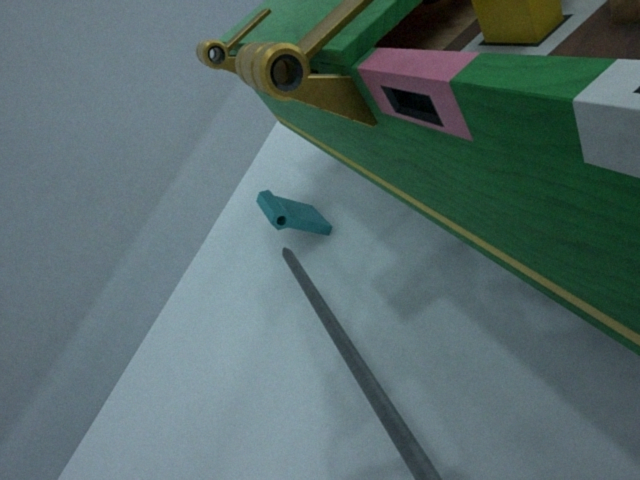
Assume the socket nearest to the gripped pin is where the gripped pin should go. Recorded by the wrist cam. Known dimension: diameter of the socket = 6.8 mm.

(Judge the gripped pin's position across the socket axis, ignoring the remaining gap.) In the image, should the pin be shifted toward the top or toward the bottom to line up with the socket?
Toward the top

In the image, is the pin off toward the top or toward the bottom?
Bottom

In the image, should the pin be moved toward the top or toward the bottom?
Top

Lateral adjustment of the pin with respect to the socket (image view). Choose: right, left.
Right

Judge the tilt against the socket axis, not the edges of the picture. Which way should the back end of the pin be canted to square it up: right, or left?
It should be canted right.

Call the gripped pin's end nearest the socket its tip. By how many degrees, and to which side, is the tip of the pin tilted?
2° to the right

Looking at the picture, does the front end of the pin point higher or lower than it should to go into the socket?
lower
